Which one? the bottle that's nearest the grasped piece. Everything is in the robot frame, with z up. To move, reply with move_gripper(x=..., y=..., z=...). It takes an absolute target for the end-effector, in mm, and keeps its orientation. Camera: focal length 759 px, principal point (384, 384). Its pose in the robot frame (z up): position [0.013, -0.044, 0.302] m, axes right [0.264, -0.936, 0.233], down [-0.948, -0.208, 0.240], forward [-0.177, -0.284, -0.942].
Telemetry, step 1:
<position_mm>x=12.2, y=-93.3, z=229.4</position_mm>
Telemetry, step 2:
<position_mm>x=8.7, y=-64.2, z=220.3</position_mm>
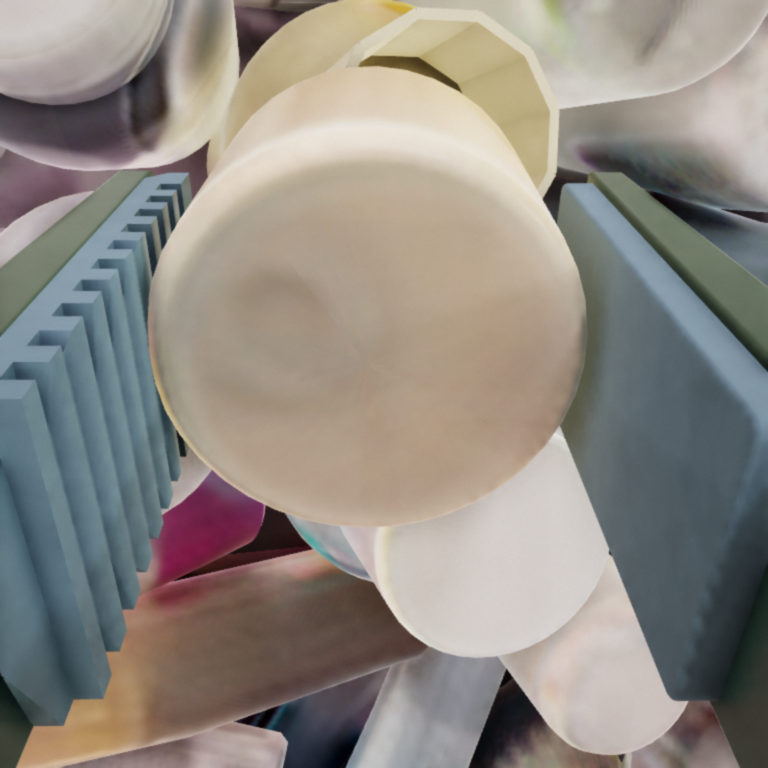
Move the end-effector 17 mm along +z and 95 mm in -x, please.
move_gripper(x=-86.3, y=-64.2, z=237.3)
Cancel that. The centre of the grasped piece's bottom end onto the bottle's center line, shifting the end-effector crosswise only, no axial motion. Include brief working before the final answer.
Now at x=8.7, y=-64.2, z=220.3
Move by x=15.3, y=-9.1, z=0.0
x: 8.7 + 15.3 = 24.0
y: -64.2 - 9.1 = -73.3
z: 220.3 + 0.0 = 220.3
=> move_gripper(x=24.0, y=-73.3, z=220.3)
